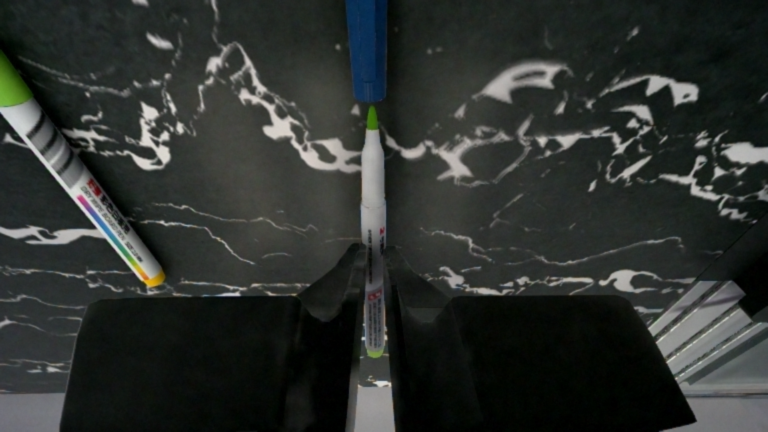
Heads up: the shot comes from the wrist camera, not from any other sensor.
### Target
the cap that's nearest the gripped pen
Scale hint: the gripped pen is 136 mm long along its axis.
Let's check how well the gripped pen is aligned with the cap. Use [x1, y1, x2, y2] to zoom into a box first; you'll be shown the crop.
[330, 60, 450, 180]
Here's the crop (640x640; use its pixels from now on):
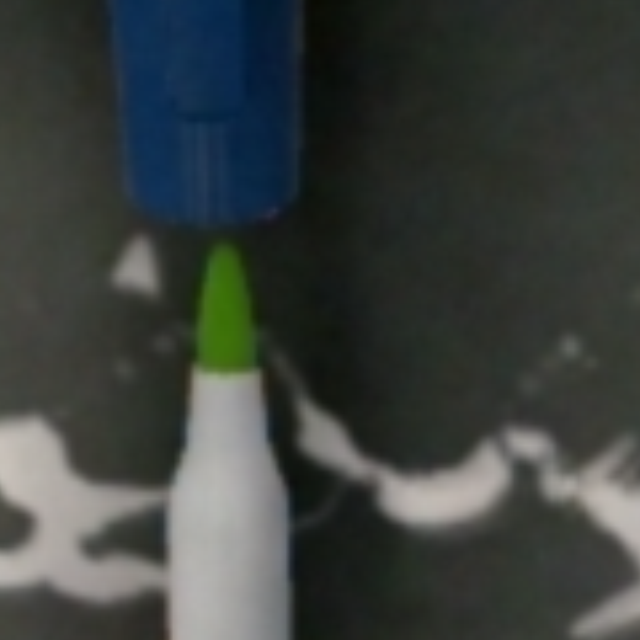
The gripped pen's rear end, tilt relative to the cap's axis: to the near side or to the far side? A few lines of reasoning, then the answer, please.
Leading end at (224, 243)
20 mm back along its center line: (228, 544)
If it were straight, that would be at (234, 524)
The difference has a component of 21.9 px to the near side
At about 8.22 px/mm, that's 21.9 / 8.22 = 2.7 mm
Its rear end leans asin(2.7 / 20) = 8° that way, so its leading end points to the far side
Answer: Near side
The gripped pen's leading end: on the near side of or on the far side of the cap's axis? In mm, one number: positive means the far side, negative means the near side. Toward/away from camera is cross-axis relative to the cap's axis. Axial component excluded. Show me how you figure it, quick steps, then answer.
Leading end at (224, 243), cap at (212, 189)
Gap along the axis ≈ 0.8 mm
Pushed straight in, it lands at (224, 231)
Its miss has a component of 43.1 px to the near side
Scale that way ≈ 6.85 px/mm
Offset = 43.1 / 6.85 = 6.3 mm
Answer: -6.3
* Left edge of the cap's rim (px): (138, 191)
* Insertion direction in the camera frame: [-0.01, -0.73, -0.68]
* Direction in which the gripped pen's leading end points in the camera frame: [0.01, -0.82, -0.58]
